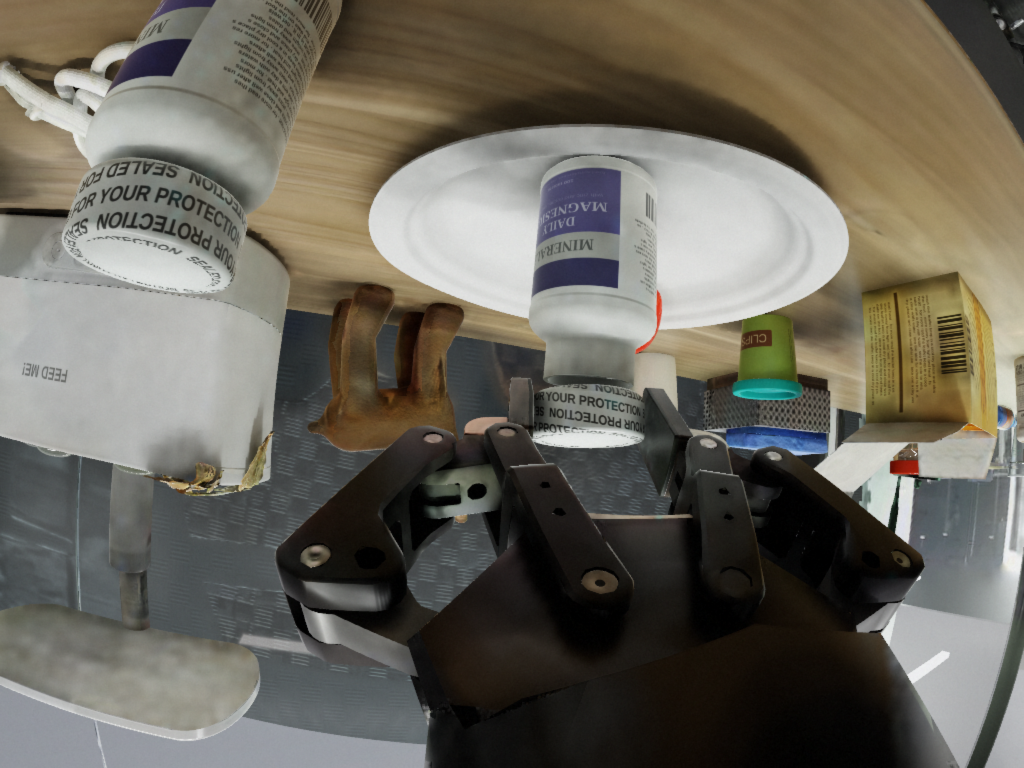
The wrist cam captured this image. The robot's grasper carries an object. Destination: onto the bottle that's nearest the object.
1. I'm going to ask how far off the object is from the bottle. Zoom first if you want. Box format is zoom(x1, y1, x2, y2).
zoom(480, 300, 660, 480)
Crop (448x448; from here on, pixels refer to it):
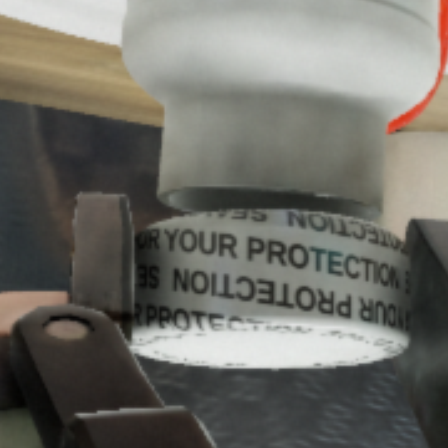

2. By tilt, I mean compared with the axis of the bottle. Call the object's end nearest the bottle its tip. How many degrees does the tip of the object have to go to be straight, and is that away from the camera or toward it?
6°, toward the camera

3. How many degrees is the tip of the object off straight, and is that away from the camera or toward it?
6°, away from the camera

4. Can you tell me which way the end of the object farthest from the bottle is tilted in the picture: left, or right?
Right

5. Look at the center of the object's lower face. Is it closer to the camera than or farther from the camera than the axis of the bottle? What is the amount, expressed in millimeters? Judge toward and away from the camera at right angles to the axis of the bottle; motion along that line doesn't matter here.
Can't tell exactly from this view: somewhere between 5 mm closer and 5 mm farther. I'd look again from closer, or from another side.
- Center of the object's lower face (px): (266, 242)
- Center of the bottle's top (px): (269, 207)
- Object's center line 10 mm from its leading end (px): (265, 313)
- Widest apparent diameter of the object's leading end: 278 px
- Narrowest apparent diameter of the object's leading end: 66 px
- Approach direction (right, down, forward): [0.10, -0.99, 0.14]
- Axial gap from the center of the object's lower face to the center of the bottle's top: 5 mm
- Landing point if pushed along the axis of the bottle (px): (269, 205)
